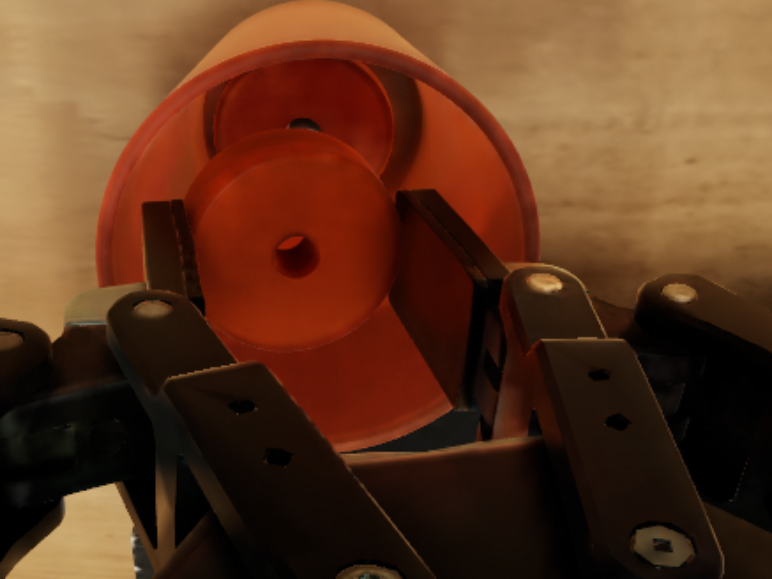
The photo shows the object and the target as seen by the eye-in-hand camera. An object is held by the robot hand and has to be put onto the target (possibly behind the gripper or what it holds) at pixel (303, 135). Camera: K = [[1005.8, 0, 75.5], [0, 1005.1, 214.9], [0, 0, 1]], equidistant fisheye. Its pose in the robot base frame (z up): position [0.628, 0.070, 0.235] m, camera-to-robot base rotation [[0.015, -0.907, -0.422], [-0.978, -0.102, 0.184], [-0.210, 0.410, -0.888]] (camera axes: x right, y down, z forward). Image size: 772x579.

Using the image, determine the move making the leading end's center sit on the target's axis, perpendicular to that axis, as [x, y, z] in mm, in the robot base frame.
[4.5, -2.8, 0.0]
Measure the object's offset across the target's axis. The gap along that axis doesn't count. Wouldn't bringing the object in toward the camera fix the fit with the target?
Yes
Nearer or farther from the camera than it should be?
farther
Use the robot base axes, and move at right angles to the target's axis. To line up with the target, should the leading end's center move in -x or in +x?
+x
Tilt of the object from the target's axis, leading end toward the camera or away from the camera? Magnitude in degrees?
2° away
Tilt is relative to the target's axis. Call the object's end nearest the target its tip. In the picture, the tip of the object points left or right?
left
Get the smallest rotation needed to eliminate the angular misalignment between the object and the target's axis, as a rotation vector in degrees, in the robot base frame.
[-12, -3, 0]
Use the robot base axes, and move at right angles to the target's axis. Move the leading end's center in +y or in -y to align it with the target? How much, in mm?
2.8 mm -y
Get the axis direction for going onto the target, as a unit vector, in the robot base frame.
[0.00, 0.00, -1.00]
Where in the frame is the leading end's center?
[284, 230]
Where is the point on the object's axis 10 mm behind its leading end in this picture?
[295, 254]
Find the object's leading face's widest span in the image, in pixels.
213
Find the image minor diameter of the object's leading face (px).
194
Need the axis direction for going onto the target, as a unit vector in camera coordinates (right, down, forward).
[0.21, -0.41, 0.89]
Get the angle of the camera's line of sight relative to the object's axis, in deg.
26
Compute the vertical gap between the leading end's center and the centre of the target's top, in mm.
37.0
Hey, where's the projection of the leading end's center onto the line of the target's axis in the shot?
[303, 208]
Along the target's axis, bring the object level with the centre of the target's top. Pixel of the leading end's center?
[288, 154]
